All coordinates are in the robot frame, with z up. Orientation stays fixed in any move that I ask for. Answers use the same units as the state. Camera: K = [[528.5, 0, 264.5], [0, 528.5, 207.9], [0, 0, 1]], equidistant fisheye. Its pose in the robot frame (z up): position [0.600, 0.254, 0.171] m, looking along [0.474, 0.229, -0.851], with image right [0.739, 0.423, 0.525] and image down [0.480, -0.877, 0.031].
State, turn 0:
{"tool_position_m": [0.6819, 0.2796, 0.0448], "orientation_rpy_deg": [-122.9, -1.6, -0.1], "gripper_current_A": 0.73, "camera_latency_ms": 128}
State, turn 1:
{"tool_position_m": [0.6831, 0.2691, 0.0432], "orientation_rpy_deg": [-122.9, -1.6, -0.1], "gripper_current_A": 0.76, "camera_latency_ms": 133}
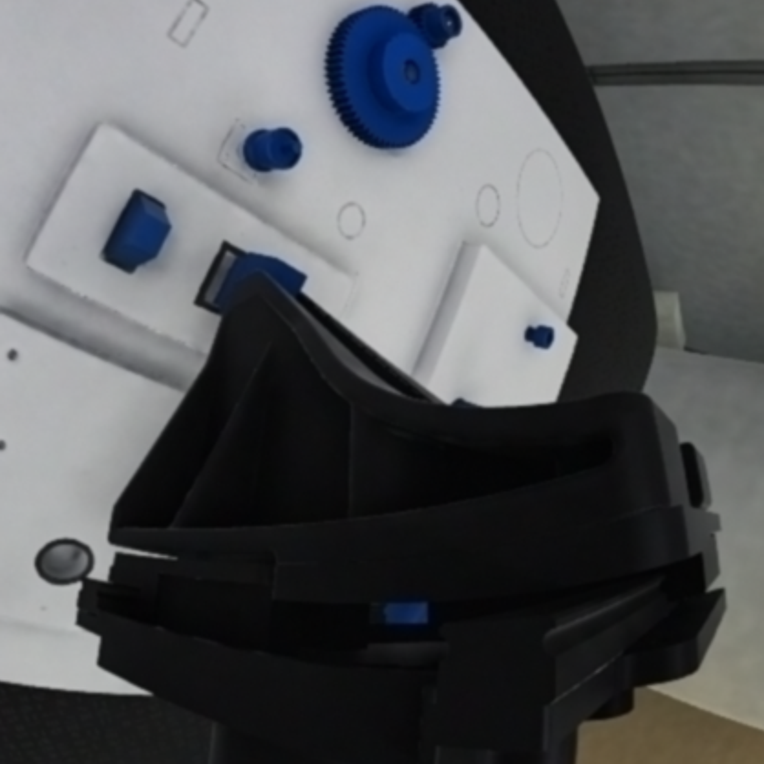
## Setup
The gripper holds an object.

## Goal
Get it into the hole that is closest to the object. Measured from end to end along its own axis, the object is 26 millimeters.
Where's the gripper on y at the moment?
0.2691 m
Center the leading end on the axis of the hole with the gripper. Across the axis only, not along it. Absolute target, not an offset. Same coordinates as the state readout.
[0.6852, 0.2702, 0.0432]
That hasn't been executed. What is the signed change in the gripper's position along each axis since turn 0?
[0.0012, -0.0105, -0.0016]
